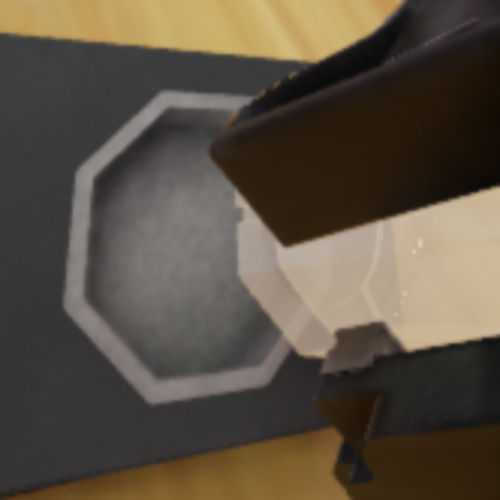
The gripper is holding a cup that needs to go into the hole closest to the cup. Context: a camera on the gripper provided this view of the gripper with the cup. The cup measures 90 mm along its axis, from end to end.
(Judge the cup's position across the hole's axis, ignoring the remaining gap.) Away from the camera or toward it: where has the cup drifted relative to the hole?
Away from it

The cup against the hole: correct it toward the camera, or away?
toward the camera

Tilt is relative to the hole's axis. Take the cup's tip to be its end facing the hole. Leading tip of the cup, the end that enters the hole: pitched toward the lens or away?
Toward the lens

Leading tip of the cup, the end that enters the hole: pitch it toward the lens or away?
Away

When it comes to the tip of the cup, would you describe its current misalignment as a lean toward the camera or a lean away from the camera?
Toward
